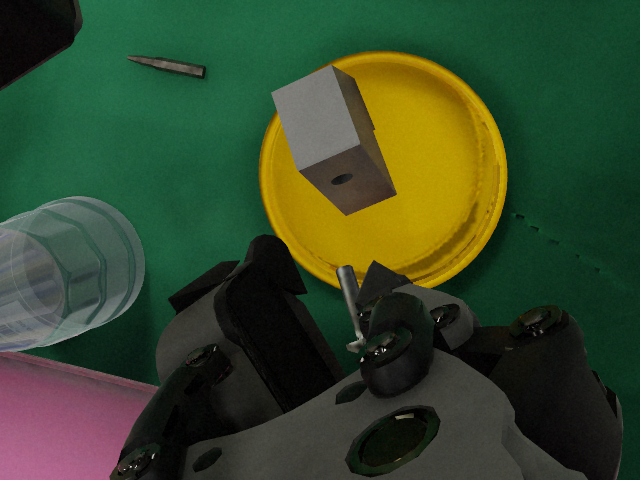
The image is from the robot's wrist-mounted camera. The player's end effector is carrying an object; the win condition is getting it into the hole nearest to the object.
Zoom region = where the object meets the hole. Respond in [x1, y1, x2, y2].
[220, 120, 420, 320]
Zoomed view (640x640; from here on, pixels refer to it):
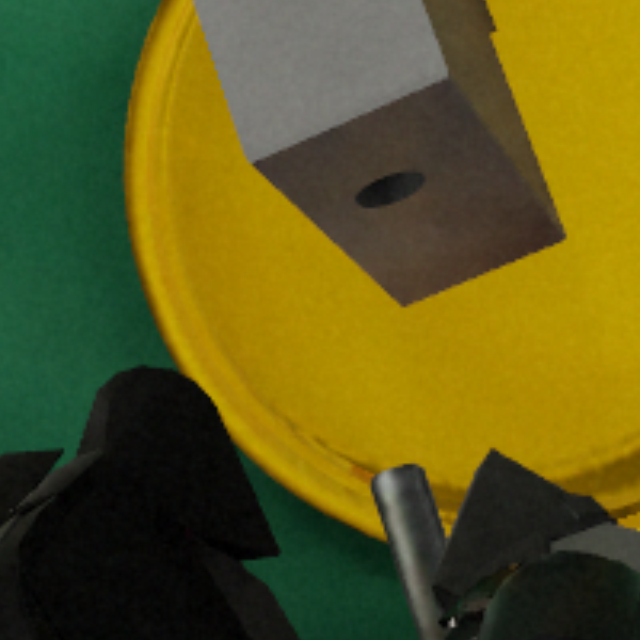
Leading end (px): [394, 470]
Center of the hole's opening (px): [390, 189]
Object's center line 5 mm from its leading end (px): [413, 527]
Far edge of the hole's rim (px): [394, 203]
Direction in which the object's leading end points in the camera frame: [-0.31, -0.93, 0.19]

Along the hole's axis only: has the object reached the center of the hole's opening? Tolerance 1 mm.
No
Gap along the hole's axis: 23 mm
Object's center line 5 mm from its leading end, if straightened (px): [413, 525]
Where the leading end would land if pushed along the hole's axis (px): [311, 228]

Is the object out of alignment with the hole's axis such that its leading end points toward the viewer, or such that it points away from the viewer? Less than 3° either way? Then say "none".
Toward

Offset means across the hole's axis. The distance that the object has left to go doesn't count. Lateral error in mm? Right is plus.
-8 mm

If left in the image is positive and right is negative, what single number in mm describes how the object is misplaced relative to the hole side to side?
+8 mm

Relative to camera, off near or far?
Far
